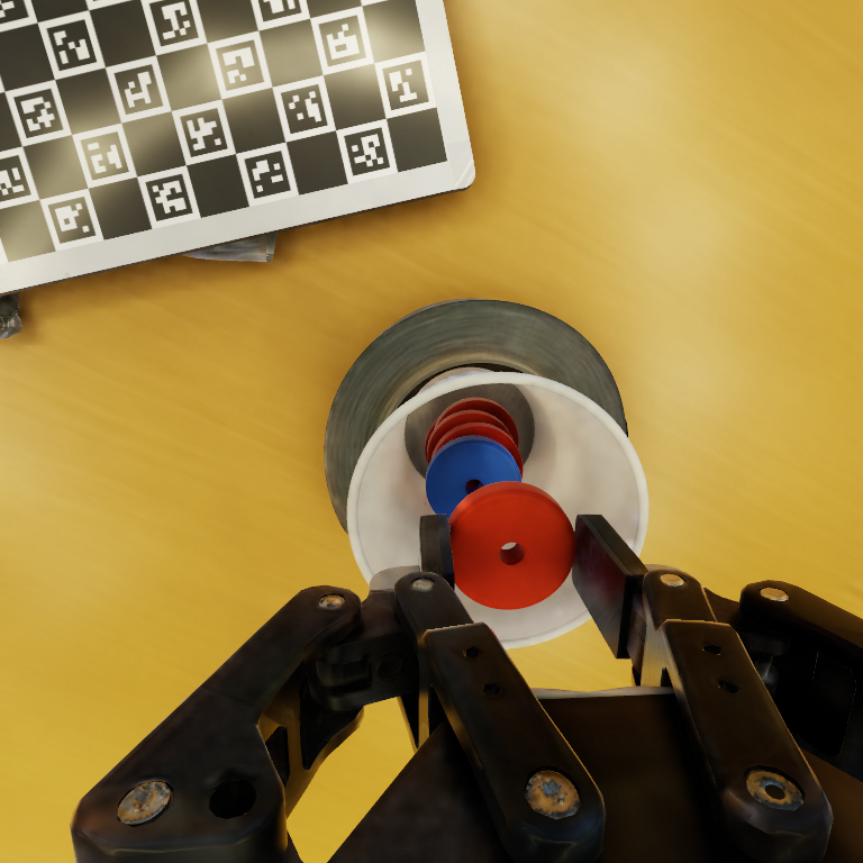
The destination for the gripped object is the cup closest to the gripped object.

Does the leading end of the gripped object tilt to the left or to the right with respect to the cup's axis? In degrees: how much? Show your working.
Leading end at (506, 538)
10 mm back along its center line: (511, 554)
If it were straight, that would be at (511, 553)
The difference has a component of 0.4 px to the right
At about 3.59 px/mm, that's 0.4 / 3.59 = 0.1 mm
Its rear end leans asin(0.1 / 10) = 1° that way, so its leading end points to the left
=> 1° left

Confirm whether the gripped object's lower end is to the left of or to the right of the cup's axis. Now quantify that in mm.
0.5 mm right

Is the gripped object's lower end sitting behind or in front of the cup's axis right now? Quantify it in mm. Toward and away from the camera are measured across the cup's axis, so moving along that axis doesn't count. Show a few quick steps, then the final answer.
Leading end at (506, 538), cup at (498, 522)
Gap along the axis ≈ 2.5 mm
Pushed straight in, it lands at (504, 534)
Its miss has a component of 14.0 px away from the viewer
Scale that way ≈ 3.08 px/mm
Offset = 14.0 / 3.08 = 4.5 mm
=> 4.5 mm behind
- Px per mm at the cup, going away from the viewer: 3.1
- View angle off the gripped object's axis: 27°
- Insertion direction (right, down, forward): [-0.03, -0.25, 0.97]
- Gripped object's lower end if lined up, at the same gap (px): (499, 525)
